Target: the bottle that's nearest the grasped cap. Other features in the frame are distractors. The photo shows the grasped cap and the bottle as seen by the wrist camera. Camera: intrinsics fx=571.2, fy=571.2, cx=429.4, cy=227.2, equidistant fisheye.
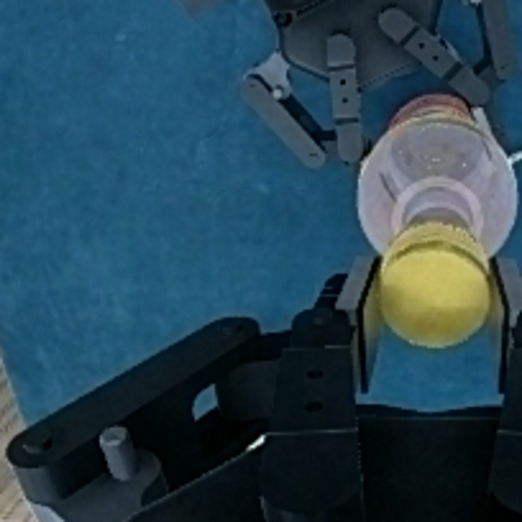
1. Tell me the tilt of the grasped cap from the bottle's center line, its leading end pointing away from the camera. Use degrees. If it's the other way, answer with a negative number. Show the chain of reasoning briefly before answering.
If it were straight, the grasped cap would be seen about 21° from end-on
It's seen about 21° from end-on
Its back end leans 21 - 21 = 0°
So: 0

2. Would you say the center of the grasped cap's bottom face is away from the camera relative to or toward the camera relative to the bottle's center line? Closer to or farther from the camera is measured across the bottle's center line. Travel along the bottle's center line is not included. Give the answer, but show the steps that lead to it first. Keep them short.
Leading end at x=435, y=270, bottle at x=437, y=239
Gap along the axis ≈ 21.5 mm
Pushed straight on, it lands at x=436, y=245
Its miss has a component of 6.6 px away from the camera
Scale that way ≈ 2.93 px/mm
Offset = 6.6 / 2.93 = 2.3 mm
So: away

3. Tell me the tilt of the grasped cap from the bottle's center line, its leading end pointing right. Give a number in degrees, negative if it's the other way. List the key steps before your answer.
Leading end at x=435, y=270
20 mm back along its center line: x=434, y=298
If it were straight, that would be at x=434, y=298
The difference has a component of 0.5 px right
At about 3.91 px/mm, that's 0.5 / 3.91 = 0.1 mm
Its back end leans asin(0.1 / 20) = 0° that way
So: 0

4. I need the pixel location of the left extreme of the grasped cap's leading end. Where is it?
x=382, y=268

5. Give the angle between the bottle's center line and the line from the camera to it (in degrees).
18

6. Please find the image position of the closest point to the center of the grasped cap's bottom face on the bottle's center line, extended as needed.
x=437, y=262
